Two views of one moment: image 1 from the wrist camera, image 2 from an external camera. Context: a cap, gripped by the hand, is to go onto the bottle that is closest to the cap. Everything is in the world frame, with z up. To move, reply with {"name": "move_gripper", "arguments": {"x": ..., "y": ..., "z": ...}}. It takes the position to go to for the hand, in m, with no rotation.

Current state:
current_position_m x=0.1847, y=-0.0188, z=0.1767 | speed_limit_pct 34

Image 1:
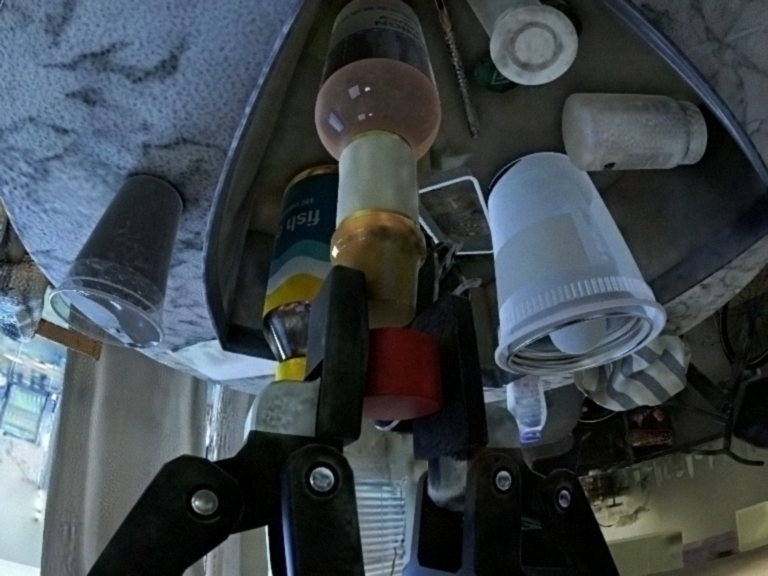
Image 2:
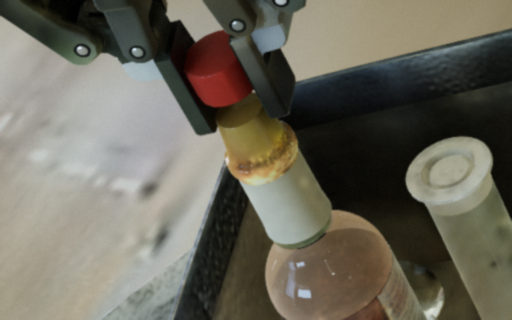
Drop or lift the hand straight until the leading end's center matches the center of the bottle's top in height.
{"name": "move_gripper", "arguments": {"x": 0.1847, "y": -0.0188, "z": 0.1669}}
